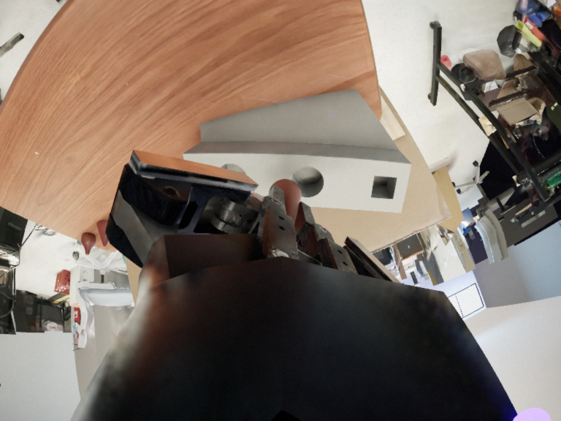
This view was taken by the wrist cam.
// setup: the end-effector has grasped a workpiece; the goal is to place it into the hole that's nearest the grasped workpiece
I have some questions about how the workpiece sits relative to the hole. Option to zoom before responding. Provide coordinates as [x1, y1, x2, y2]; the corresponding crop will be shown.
[220, 140, 350, 270]
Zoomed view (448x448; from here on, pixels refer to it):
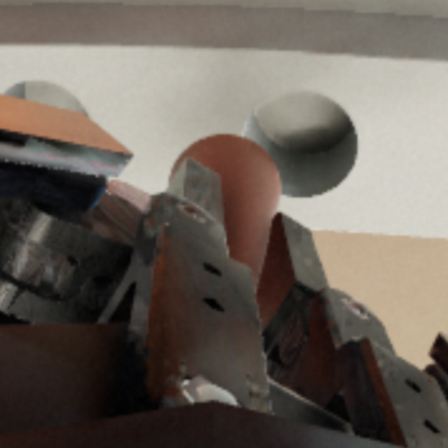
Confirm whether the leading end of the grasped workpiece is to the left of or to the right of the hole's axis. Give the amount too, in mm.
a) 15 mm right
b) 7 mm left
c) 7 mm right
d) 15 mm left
d
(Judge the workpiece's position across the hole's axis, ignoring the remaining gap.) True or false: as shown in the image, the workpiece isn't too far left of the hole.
False
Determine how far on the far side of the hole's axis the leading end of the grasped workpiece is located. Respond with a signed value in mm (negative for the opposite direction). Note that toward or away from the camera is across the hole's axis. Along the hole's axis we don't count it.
0
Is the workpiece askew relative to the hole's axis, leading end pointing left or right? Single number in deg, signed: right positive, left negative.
-6.8
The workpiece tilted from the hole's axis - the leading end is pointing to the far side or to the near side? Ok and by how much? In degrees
far side, 13.3°
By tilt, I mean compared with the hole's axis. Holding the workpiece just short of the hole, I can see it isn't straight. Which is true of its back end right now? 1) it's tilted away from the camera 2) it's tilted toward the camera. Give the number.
2
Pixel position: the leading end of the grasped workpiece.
x=224, y=189
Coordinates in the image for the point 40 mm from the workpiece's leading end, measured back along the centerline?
x=228, y=249
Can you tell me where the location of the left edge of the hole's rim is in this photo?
x=242, y=130
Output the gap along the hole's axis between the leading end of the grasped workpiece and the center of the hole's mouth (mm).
34 mm
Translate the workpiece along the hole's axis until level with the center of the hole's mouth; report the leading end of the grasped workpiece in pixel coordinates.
x=243, y=130
